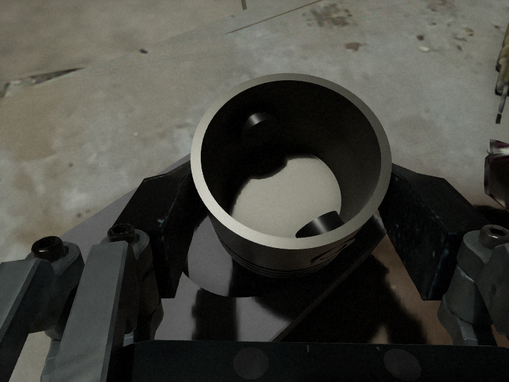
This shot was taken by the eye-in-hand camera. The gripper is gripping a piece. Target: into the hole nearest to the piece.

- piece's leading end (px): (281, 208)
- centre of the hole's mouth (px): (241, 224)
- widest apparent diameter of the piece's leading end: 140 px
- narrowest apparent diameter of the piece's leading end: 130 px
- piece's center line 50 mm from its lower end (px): (290, 150)
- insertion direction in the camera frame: [0.01, 0.51, 0.86]
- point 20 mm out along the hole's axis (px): (239, 202)
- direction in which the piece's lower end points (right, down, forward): [0.02, 0.40, 0.92]
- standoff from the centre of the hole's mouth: 6 mm
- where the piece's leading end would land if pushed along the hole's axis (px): (281, 214)
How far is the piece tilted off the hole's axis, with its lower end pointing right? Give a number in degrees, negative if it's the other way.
0.7
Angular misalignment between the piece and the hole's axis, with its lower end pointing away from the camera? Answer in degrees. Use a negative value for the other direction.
7.1
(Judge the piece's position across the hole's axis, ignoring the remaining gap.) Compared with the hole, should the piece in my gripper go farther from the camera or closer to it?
It should go closer to the camera.
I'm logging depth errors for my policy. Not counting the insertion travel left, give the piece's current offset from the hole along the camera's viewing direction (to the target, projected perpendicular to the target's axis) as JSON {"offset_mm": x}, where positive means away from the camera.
{"offset_mm": 5}
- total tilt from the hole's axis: 7.2 degrees
